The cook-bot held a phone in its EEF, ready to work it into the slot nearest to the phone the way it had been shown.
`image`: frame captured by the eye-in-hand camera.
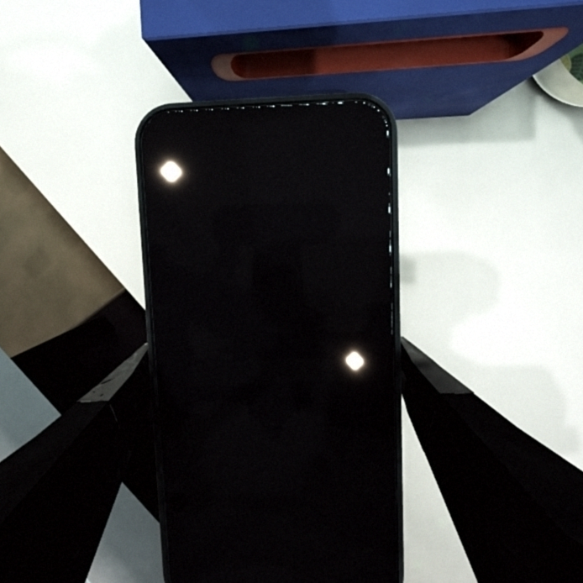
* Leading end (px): (262, 100)
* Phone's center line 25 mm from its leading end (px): (265, 182)
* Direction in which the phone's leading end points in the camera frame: [-0.04, -1.00, -0.06]
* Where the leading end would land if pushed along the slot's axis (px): (261, 75)
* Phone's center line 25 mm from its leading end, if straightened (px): (265, 182)
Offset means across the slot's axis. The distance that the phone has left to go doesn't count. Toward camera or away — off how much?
2.8 mm away from the camera.
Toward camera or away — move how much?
2.8 mm toward the camera.
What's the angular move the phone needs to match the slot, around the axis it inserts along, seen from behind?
2 degrees counterclockwise
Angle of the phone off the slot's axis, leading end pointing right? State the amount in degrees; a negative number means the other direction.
0
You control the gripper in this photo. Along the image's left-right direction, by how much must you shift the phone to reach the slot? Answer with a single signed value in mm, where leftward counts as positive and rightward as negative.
-33.8 mm
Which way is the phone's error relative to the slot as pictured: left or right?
Left
